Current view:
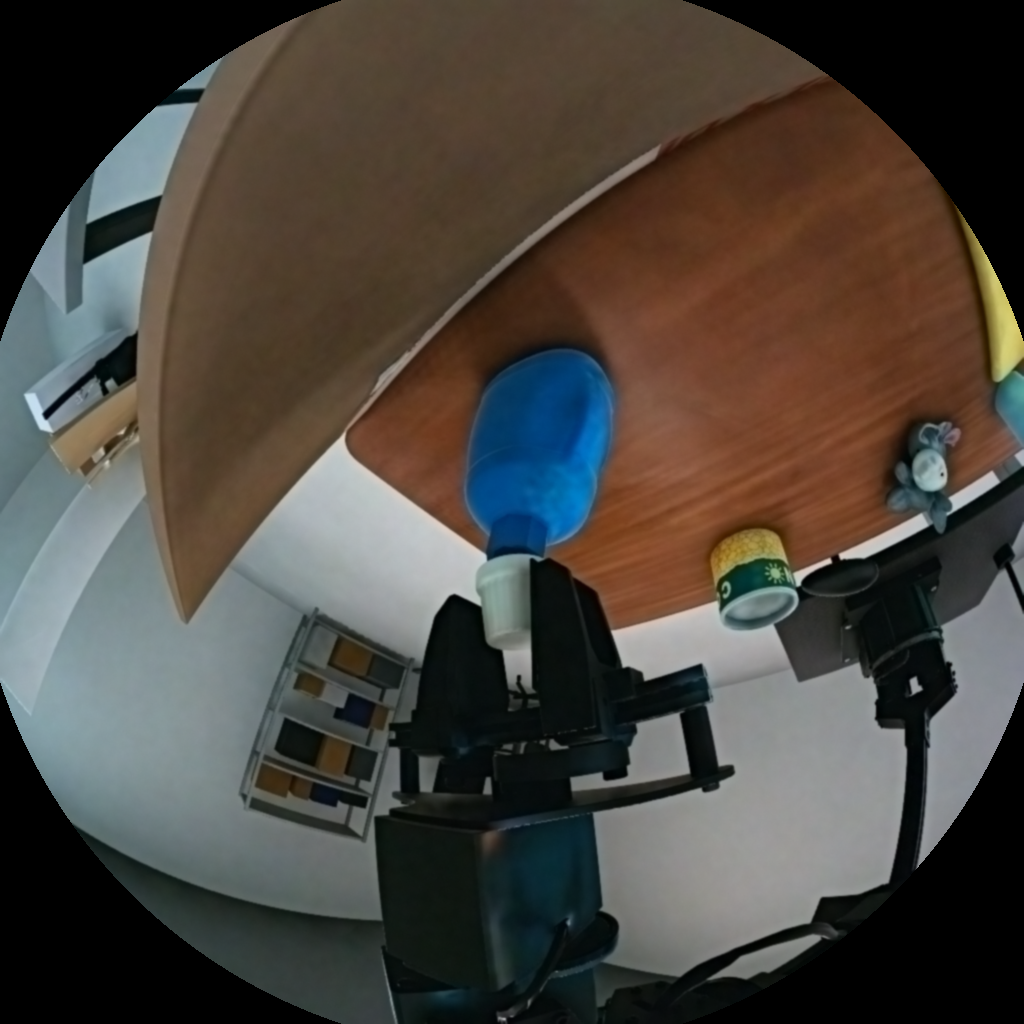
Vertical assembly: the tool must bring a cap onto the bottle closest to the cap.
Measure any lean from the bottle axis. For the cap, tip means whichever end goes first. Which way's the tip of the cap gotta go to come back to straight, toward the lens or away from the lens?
Away

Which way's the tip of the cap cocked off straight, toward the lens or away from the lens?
Toward

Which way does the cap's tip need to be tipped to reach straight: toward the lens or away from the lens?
Away from the lens, by 2°.

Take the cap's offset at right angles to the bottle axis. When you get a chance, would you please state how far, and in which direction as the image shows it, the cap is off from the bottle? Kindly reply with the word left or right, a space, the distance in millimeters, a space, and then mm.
right 0.6 mm

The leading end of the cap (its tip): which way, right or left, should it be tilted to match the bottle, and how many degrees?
Right, 13°

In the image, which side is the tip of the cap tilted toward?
Left
